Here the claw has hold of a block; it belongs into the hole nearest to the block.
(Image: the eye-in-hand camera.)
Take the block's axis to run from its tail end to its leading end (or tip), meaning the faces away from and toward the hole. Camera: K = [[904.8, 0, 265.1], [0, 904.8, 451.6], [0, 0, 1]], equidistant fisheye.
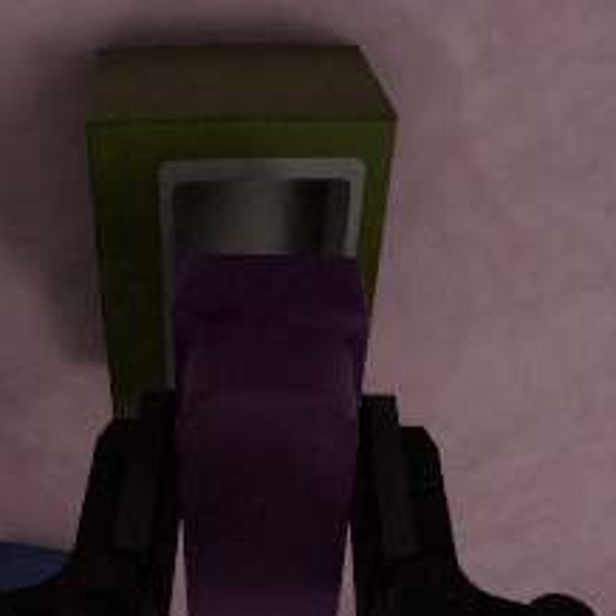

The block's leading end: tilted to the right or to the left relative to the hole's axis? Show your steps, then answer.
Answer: Leading end at (268, 400)
30 mm back along its center line: (265, 508)
If it were straight, that would be at (286, 521)
The difference has a component of 19.0 px to the left
At about 6.0 px/mm, that's 19.0 / 6.0 = 3.2 mm
Its tail end leans asin(3.2 / 30) = 6° that way, so its leading end points to the right
So: right
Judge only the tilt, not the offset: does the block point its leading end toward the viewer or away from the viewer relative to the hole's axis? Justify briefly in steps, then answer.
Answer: If it were straight, the block would be seen about 43° from end-on
It's seen about 36° from end-on
Its tail end leans 43 - 36 = 7° toward the viewer, so its leading end points away from the viewer
So: away
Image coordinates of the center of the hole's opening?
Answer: (257, 316)
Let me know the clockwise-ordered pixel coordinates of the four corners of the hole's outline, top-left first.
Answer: (171, 182), (352, 178), (325, 425), (180, 432)
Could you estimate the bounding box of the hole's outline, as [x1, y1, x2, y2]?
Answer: [171, 178, 352, 432]
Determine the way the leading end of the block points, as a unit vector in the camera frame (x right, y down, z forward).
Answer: [0.02, -0.64, 0.77]
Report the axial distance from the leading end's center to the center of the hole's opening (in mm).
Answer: 26.9 mm
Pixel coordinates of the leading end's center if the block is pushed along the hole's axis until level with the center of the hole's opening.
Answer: (254, 316)
